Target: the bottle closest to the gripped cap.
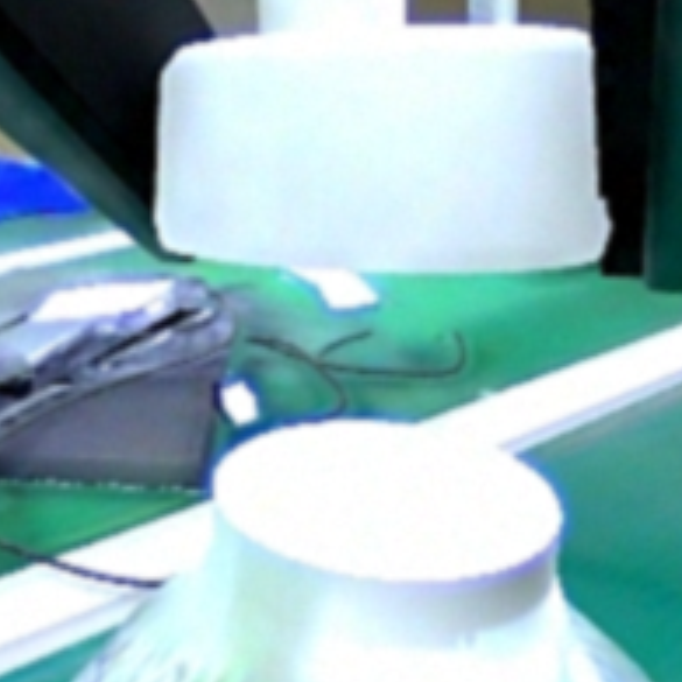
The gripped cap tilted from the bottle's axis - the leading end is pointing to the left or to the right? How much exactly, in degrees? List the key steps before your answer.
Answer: Leading end at [365, 244]
10 mm back along its center line: [367, 128]
If it were straight, that would be at [364, 129]
The difference has a component of 3.2 px to the right
At about 12.54 px/mm, that's 3.2 / 12.54 = 0.3 mm
Its upper end leans asin(0.3 / 10) = 2° that way, so its leading end points to the left
So: 2 degrees left

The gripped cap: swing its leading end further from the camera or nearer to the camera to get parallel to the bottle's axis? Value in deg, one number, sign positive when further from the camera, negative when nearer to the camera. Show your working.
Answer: Leading end at [365, 244]
10 mm back along its center line: [367, 128]
If it were straight, that would be at [364, 129]
The difference has a component of 2.5 px further from the camera
At about 1.7 px/mm, that's 2.5 / 1.7 = 1.5 mm
Its upper end leans asin(1.5 / 10) = 9° that way, so its leading end points nearer to the camera
So: +9

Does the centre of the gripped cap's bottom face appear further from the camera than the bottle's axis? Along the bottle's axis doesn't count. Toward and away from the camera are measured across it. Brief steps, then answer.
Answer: Leading end at [365, 244], bottle at [376, 488]
Gap along the axis ≈ 24.1 mm
Pushed straight on, it lands at [368, 500]
Its miss has a component of 12.5 px nearer to the camera
Scale that way ≈ 5.24 px/mm
Offset = 12.5 / 5.24 = 2.4 mm
So: No

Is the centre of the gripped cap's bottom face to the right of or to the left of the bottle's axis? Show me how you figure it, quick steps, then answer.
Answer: Leading end at [365, 244], bottle at [376, 488]
Gap along the axis ≈ 24.1 mm
Pushed straight on, it lands at [368, 500]
Its miss has a component of 8.2 px to the left
Scale that way ≈ 11.58 px/mm
Offset = 8.2 / 11.58 = 0.7 mm
So: Left
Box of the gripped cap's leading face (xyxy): [157, 225, 605, 274]
